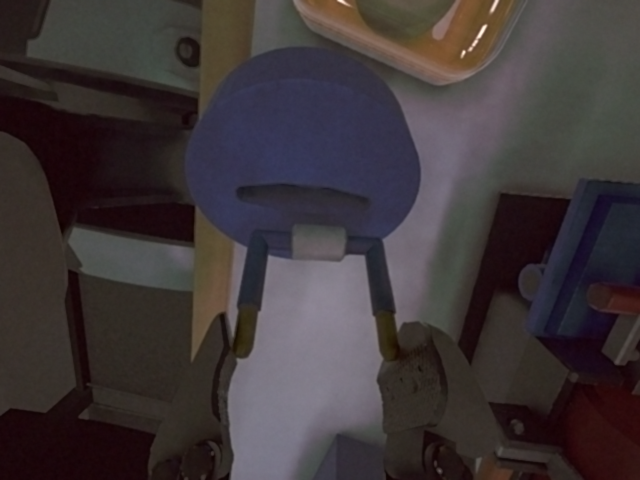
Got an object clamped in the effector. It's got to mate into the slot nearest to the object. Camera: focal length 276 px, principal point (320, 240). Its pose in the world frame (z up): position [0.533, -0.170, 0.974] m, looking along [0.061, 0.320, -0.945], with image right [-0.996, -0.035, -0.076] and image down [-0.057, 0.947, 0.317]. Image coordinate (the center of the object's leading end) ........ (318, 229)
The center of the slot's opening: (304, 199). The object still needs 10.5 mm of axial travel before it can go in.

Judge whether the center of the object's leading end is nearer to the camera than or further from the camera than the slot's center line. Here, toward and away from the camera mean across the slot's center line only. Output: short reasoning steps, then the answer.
Leading end at (318, 229), slot at (304, 199)
Gap along the axis ≈ 10.5 mm
Pushed straight in, it lands at (318, 215)
Its miss has a component of 15.1 px further from the camera
Scale that way ≈ 1.28 px/mm
Offset = 15.1 / 1.28 = 11.8 mm
Final answer: Further
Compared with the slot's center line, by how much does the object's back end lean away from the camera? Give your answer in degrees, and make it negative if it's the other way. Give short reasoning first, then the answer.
If it were straight, the object would be seen about 50° from end-on
It's seen about 50° from end-on
Its back end leans 50 - 50 = 0°
Final answer: 0
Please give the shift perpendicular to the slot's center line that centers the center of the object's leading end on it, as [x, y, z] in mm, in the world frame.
[7.1, -9.9, 7.3]
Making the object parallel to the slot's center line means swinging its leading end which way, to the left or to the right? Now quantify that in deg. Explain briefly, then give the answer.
Leading end at (318, 229)
50 mm back along its center line: (318, 317)
If it were straight, that would be at (317, 317)
The difference has a component of 1.1 px to the right
At about 2.3 px/mm, that's 1.1 / 2.3 = 0.5 mm
Its back end leans asin(0.5 / 50) = 1° that way, so its leading end points to the left
Final answer: Right, 1°
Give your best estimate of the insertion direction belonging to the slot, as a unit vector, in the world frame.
[0.08, -0.55, -0.83]
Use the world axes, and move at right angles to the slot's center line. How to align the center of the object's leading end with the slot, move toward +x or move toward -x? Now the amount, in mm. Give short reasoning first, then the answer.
Move to the right ≈ -7.8 mm, along [-1.00, 0.01, -0.10]
Move further from the camera ≈ -11.8 mm, along [0.06, 0.83, -0.55]
x: -7.8 × -1.0 + -11.8 × 0.06 = 7.1 mm
Final answer: +x, 7.1 mm
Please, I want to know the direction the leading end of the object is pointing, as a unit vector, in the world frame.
[0.09, -0.56, -0.83]
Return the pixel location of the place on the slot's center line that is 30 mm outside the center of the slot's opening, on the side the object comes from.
(301, 244)
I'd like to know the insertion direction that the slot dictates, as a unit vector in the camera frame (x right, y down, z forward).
[0.00, -0.79, 0.61]
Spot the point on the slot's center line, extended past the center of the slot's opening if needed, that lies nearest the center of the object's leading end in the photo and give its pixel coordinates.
(303, 213)
